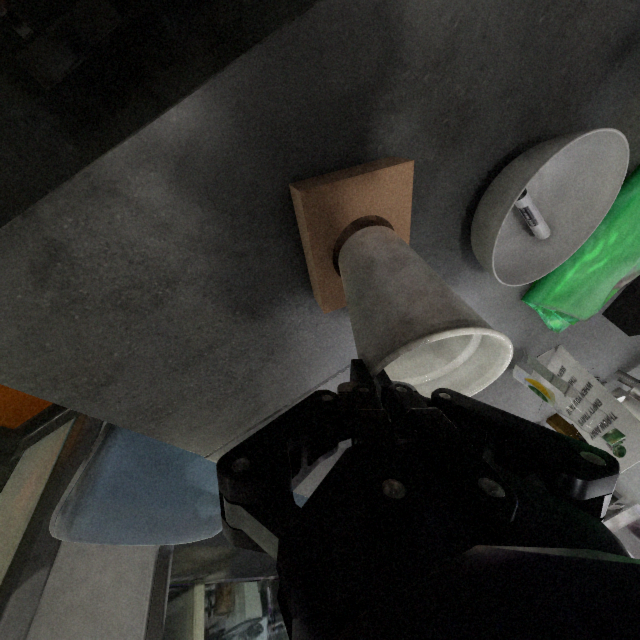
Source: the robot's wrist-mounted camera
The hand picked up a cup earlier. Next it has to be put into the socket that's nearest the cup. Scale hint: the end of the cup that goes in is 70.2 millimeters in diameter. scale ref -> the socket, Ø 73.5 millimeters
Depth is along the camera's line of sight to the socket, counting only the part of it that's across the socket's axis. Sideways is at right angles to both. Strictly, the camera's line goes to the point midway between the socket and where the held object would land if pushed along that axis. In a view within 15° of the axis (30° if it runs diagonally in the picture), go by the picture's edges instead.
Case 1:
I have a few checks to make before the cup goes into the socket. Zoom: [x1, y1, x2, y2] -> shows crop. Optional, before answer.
[260, 90, 630, 460]
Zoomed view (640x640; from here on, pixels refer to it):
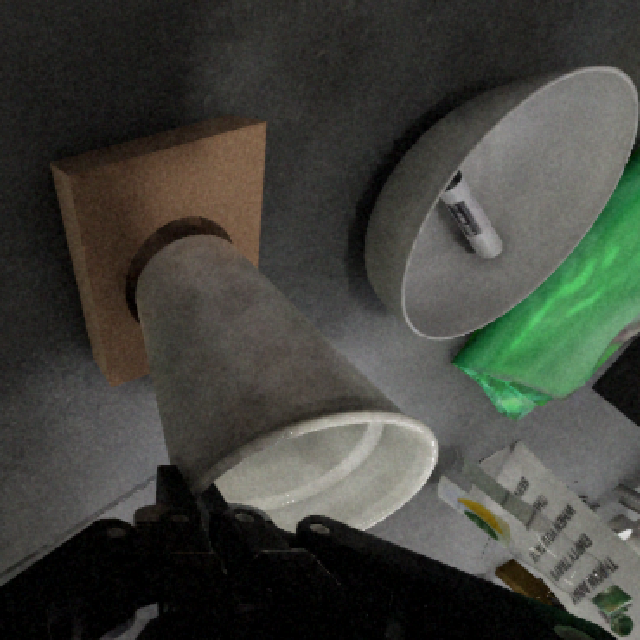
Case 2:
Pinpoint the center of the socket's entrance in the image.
[181, 279]
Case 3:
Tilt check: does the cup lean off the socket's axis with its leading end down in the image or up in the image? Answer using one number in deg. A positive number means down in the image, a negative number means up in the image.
-13
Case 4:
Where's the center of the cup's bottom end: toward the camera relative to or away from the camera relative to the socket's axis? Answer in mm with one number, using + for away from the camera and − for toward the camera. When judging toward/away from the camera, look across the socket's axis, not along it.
-0.4
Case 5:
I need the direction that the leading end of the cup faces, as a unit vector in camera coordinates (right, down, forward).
[-0.14, -0.70, 0.70]
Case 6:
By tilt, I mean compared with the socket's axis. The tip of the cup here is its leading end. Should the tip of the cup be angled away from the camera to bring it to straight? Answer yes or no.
no
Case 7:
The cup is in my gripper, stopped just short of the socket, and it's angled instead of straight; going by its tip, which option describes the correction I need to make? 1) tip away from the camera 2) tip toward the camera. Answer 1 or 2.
2
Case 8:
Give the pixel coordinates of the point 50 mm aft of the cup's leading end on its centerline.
[216, 338]
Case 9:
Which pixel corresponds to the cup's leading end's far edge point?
[222, 314]
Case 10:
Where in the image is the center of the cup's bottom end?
[189, 286]
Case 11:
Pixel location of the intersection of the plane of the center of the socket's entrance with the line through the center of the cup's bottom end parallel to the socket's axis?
[181, 279]
